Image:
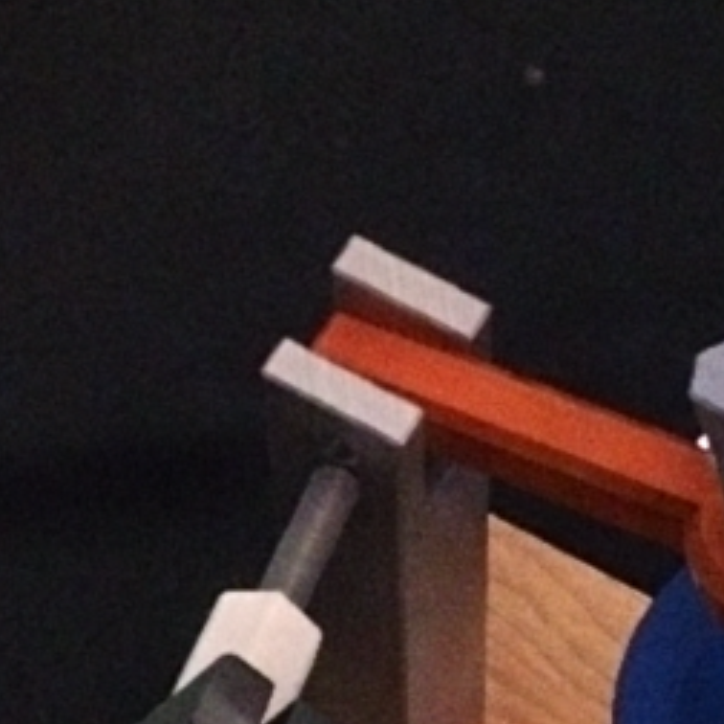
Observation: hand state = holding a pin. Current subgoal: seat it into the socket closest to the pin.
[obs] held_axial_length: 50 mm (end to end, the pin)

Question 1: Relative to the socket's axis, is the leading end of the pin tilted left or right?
left
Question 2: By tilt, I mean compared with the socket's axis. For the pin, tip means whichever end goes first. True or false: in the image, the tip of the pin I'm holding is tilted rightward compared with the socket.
False
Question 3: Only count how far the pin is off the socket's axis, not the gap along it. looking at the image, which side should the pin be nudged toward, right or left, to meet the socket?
left
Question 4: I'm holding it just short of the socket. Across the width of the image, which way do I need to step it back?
To the left.
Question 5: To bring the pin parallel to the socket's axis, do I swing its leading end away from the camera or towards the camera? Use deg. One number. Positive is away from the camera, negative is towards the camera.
-25
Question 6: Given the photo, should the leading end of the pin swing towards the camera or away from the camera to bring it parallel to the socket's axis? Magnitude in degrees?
towards, 25 degrees
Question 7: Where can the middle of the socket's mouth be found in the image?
(331, 445)
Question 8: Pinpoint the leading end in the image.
(337, 480)
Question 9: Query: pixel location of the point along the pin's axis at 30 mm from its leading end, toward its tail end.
(262, 639)
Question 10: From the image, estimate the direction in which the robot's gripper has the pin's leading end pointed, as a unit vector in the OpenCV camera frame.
[0.26, -0.65, 0.72]
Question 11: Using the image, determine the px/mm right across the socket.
8.2
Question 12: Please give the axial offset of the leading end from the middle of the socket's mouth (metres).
0.0030 m
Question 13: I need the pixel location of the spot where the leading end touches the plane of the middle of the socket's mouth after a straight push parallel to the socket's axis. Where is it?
(350, 461)
